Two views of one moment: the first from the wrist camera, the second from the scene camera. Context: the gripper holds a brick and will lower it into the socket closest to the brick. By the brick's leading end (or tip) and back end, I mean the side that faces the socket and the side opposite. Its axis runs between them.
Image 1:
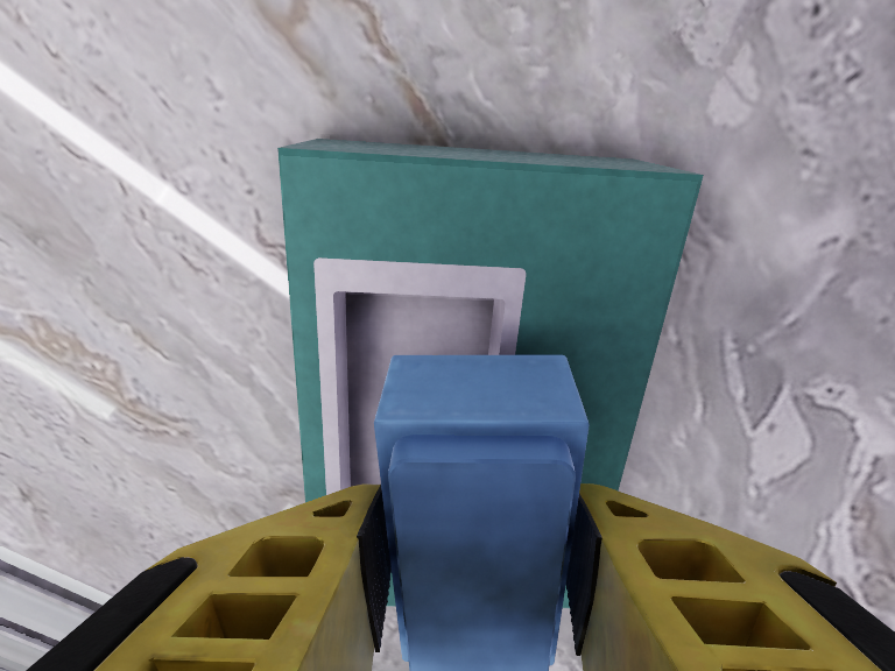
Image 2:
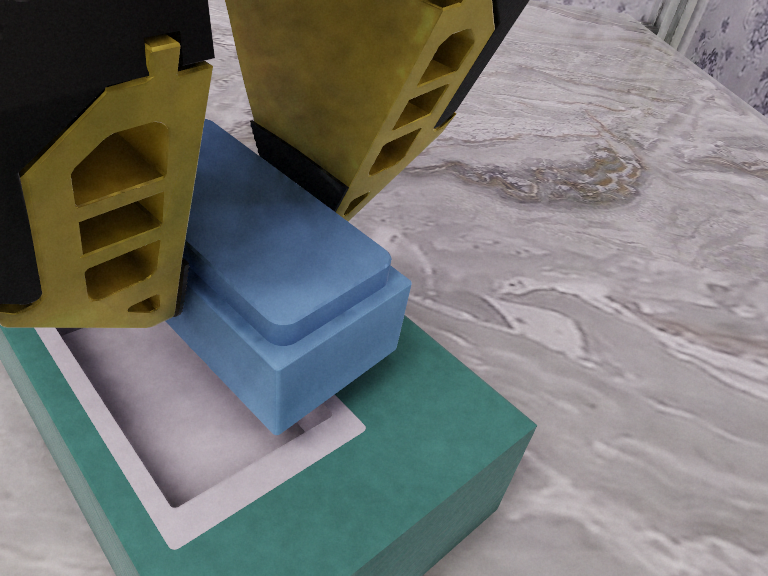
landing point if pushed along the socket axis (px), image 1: (472, 447)
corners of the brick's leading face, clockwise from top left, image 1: (390, 354), (567, 354), (542, 581), (411, 578)
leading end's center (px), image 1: (477, 484)
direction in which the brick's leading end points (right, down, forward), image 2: [-0.14, 0.71, 0.69]
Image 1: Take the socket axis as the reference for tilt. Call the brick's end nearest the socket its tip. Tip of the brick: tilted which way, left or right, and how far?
4° to the right
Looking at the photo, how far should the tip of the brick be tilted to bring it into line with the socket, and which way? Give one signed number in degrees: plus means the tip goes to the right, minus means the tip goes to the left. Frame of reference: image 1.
-4°
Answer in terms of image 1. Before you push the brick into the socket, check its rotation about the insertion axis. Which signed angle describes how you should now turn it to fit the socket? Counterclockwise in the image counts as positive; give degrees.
-5°
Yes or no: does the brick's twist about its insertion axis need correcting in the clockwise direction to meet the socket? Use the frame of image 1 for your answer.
Yes
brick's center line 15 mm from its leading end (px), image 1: (478, 544)
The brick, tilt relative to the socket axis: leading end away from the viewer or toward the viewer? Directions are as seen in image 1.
toward
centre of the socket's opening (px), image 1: (414, 431)
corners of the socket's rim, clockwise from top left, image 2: (33, 294), (177, 249), (334, 415), (172, 510)
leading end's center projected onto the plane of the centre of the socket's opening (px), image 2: (240, 337)
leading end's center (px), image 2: (240, 295)
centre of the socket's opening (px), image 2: (175, 351)
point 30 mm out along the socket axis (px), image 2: (162, 237)
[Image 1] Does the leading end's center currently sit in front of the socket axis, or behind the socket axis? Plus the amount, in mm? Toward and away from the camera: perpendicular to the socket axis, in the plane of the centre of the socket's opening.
5 mm behind
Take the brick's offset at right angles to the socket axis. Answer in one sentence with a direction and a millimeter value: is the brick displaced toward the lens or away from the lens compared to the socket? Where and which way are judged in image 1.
It is displaced 5 mm away from the lens.
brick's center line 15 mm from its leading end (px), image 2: (237, 241)
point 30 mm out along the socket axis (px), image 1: (409, 535)
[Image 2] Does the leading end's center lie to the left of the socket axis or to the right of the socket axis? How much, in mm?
14 mm right
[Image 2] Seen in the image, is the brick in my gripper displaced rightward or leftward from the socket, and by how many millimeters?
Rightward, 14 mm
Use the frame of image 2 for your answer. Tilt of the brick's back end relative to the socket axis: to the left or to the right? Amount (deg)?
2 degrees left
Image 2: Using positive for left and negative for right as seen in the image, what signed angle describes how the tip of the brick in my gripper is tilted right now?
-2°
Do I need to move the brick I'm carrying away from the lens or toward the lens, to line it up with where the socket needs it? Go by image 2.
I need to move it toward the lens.
